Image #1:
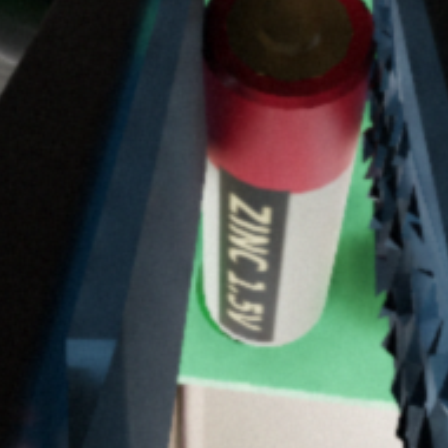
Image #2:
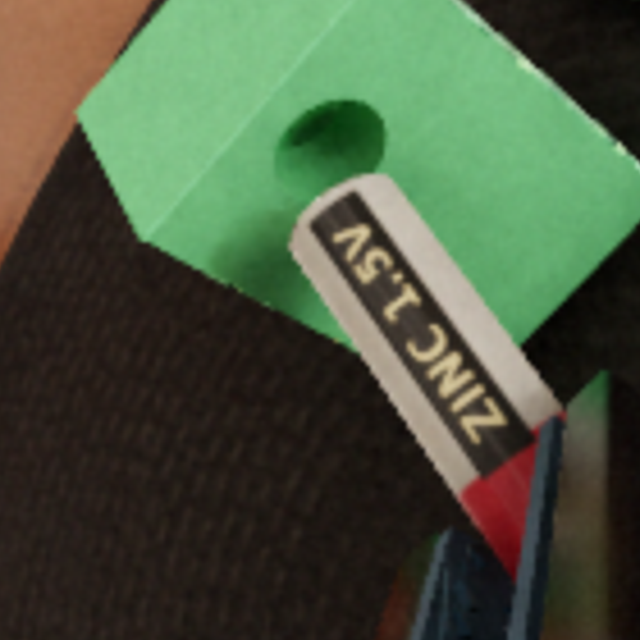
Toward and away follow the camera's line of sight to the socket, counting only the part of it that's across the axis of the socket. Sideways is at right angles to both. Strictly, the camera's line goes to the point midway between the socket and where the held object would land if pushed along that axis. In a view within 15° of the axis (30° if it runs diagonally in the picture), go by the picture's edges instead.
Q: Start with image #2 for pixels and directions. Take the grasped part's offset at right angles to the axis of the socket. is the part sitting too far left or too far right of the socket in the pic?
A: too far left
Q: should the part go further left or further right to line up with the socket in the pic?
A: further right
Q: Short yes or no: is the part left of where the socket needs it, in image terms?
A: Yes
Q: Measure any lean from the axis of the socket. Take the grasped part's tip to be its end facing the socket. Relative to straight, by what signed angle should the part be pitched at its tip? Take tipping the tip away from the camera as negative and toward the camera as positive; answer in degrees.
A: -19°
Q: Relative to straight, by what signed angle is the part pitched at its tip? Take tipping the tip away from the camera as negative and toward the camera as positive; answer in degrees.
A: +19°
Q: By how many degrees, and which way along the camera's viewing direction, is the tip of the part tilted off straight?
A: 19° toward the camera
